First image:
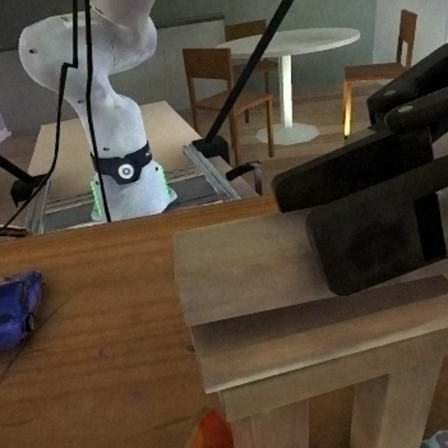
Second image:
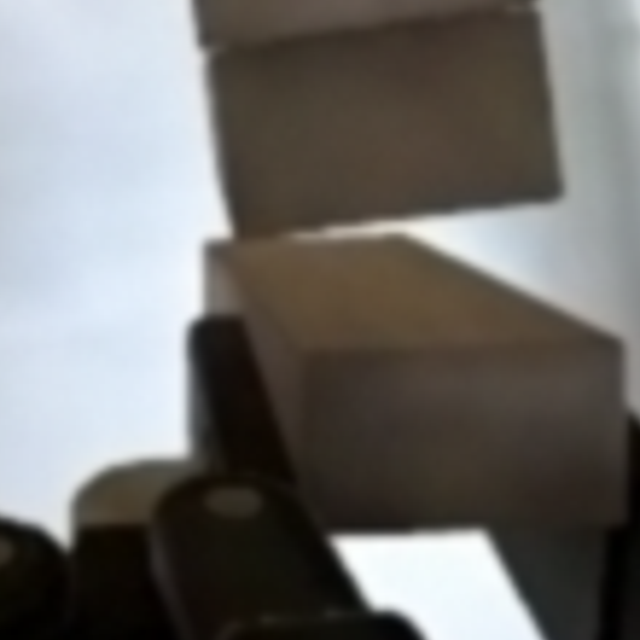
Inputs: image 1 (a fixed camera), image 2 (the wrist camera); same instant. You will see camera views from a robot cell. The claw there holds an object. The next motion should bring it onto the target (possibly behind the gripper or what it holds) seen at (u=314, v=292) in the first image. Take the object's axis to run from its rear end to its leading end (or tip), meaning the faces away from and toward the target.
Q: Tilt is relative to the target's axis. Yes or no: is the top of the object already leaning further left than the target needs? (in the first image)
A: yes
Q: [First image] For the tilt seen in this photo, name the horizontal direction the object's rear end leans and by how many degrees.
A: Left, 3.8°
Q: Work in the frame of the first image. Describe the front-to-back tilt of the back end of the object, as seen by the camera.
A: Leaning away from the camera
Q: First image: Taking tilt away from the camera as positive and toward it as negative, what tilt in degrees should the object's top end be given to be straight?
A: -4.8°
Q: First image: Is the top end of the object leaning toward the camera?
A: No
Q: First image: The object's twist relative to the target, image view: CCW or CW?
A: CW
